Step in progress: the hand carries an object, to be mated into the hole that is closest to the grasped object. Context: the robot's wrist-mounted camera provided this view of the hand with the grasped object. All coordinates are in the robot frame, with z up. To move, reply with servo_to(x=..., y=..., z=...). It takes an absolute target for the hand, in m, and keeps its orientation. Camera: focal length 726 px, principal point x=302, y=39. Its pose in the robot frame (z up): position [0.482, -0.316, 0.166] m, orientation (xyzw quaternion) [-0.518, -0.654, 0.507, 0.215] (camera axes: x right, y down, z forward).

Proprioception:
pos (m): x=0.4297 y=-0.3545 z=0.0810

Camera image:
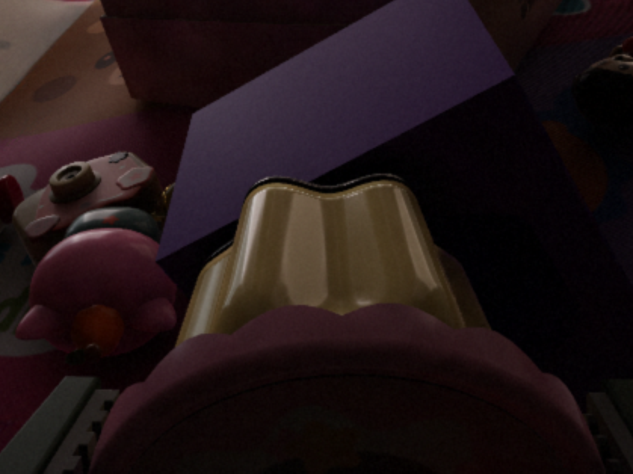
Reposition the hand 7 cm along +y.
servo_to(x=0.4297, y=-0.2845, z=0.0810)
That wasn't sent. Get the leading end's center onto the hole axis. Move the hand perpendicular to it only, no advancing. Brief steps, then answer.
Now at x=0.4297 y=-0.3545 z=0.0810
Move by x=-0.0055 y=0.0129 z=-0.0186
x: 0.4297 - 0.0055 = 0.4242
y: -0.3545 + 0.0129 = -0.3416
z: 0.0810 - 0.0186 = 0.0624
Final answer: servo_to(x=0.4242, y=-0.3416, z=0.0624)
